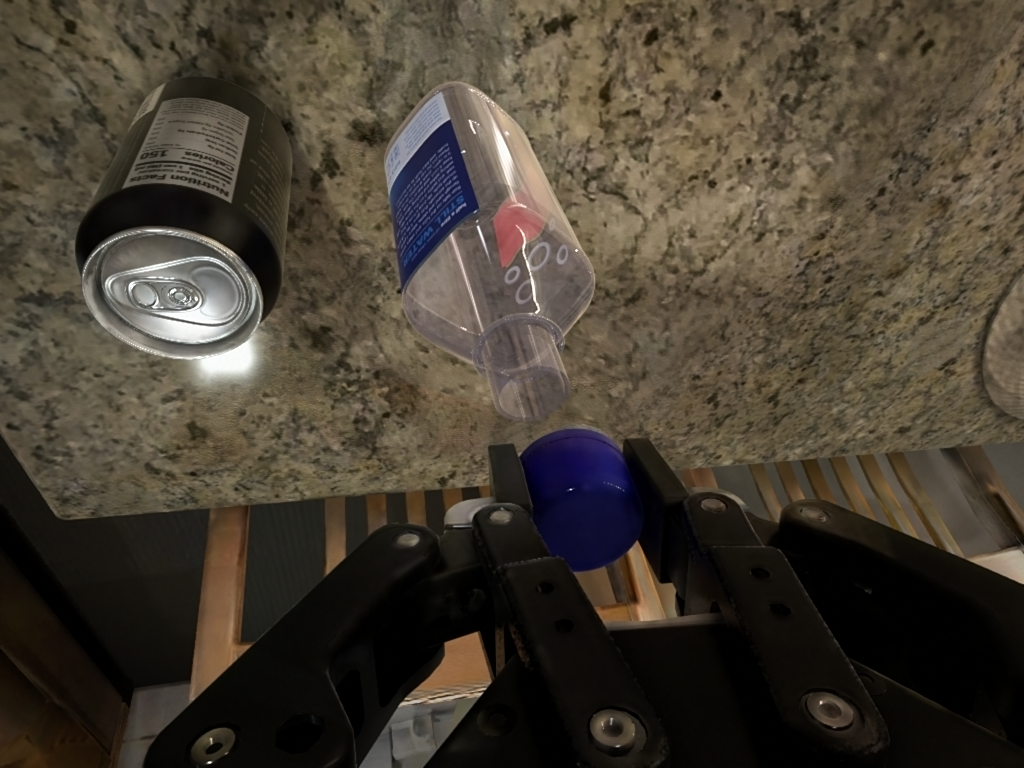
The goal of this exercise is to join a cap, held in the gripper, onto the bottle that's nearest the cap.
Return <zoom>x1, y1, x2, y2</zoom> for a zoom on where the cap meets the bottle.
<zoom>420, 270, 810, 660</zoom>
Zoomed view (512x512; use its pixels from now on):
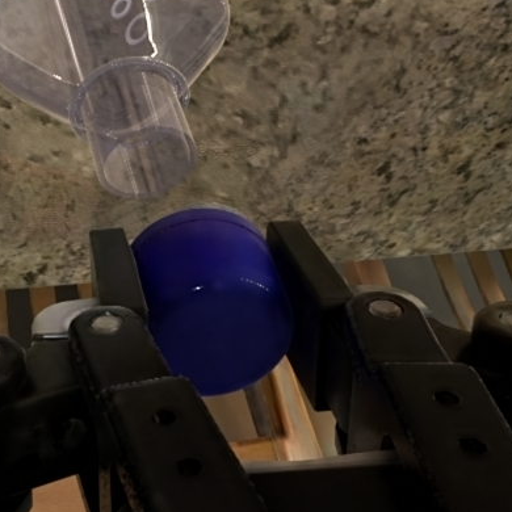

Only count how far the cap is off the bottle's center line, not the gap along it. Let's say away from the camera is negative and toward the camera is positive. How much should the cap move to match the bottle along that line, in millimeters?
-6.8 mm

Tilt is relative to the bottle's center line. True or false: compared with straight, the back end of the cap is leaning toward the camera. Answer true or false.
true

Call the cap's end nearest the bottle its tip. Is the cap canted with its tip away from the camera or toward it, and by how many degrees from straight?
Tip away from the camera, 16°

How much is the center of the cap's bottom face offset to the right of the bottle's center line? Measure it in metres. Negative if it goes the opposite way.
0.0030

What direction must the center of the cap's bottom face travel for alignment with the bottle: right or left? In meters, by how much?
Left, 0.0030 m
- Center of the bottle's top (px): (147, 163)
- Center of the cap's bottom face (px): (195, 269)
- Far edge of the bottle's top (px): (157, 195)
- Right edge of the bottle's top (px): (197, 148)
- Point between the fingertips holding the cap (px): (192, 265)
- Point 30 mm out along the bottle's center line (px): (177, 261)
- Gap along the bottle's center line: 0.0378 m
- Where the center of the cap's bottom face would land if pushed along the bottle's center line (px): (153, 142)
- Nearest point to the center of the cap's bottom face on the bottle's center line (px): (186, 290)
